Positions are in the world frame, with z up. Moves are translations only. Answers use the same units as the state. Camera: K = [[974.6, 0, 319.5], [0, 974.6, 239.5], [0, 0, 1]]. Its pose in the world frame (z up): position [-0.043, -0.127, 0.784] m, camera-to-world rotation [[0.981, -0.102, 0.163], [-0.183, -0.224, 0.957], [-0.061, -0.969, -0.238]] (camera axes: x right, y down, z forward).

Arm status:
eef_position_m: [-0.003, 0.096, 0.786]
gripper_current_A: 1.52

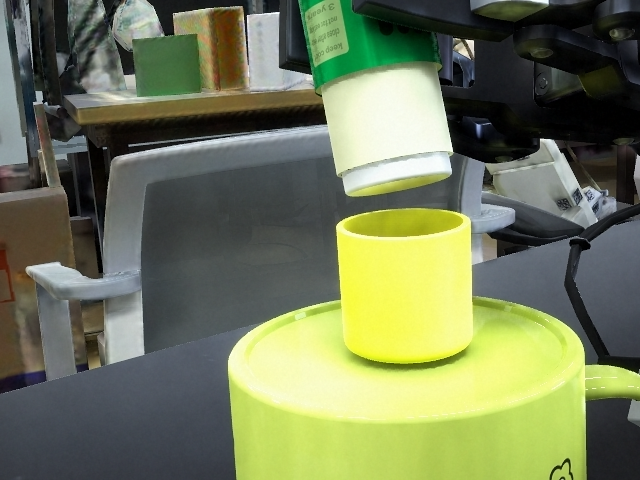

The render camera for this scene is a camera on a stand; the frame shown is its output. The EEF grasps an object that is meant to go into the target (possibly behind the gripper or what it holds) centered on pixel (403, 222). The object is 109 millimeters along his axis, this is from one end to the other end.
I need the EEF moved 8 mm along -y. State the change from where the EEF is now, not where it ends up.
[0.000, -0.008, 0.000]
